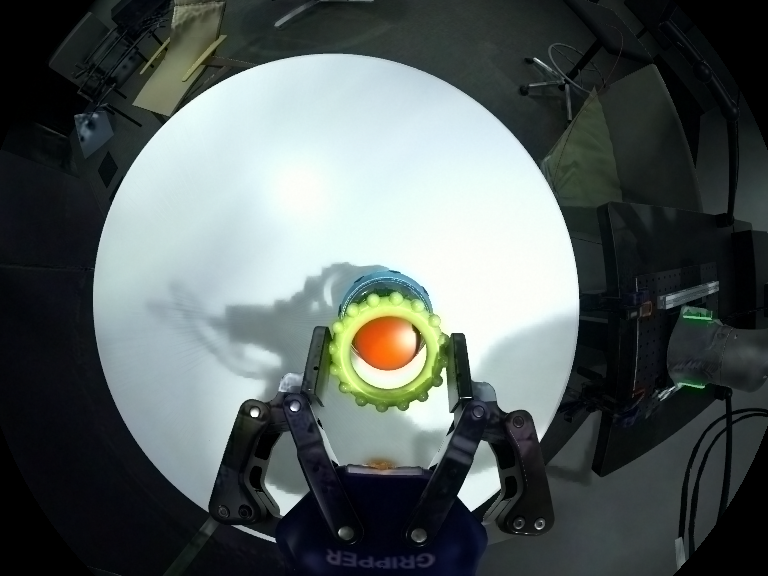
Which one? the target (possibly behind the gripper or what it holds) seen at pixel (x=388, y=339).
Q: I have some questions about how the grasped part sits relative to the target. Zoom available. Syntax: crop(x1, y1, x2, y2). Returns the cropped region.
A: crop(320, 280, 500, 460)
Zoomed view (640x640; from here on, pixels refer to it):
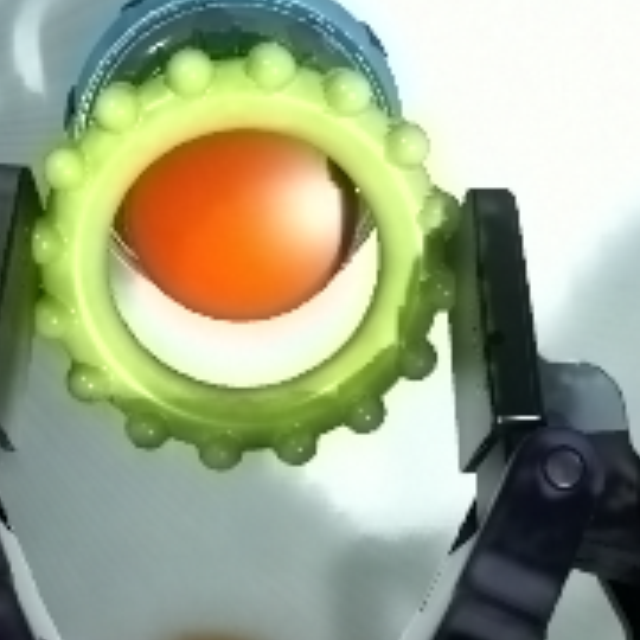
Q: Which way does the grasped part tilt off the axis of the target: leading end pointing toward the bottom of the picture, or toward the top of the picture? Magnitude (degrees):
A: 2 degrees up
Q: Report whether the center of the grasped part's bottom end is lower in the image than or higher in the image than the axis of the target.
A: lower
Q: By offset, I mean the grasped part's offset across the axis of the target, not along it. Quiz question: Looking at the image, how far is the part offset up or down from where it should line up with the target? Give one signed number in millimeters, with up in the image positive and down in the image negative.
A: -4.8 mm
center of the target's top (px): (242, 212)
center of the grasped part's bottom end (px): (242, 251)
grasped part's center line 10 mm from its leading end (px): (243, 268)
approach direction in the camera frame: [0.00, 0.00, 1.00]
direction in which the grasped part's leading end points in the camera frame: [0.00, -0.03, 1.00]
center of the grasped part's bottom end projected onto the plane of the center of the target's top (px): (242, 240)
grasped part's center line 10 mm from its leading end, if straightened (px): (243, 265)
